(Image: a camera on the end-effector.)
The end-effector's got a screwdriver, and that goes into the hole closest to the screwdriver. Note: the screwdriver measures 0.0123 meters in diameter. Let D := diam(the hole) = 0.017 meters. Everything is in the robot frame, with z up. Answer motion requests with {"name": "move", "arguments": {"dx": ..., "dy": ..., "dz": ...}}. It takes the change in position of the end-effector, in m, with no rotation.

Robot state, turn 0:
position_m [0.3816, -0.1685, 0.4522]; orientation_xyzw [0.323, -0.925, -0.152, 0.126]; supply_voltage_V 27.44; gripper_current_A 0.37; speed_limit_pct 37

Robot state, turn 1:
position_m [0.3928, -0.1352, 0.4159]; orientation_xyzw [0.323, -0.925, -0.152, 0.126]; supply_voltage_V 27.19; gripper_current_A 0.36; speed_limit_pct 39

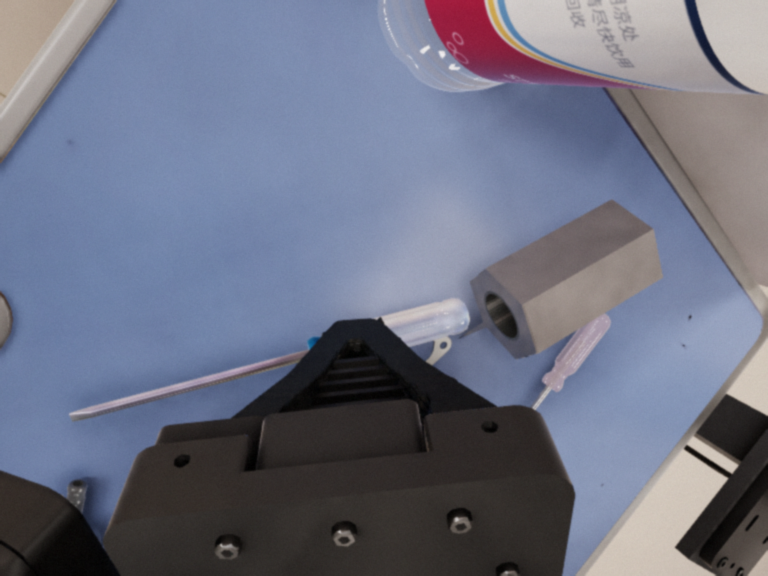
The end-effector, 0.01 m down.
{"name": "move", "arguments": {"dx": 0.0000, "dy": 0.0000, "dz": -0.0100}}
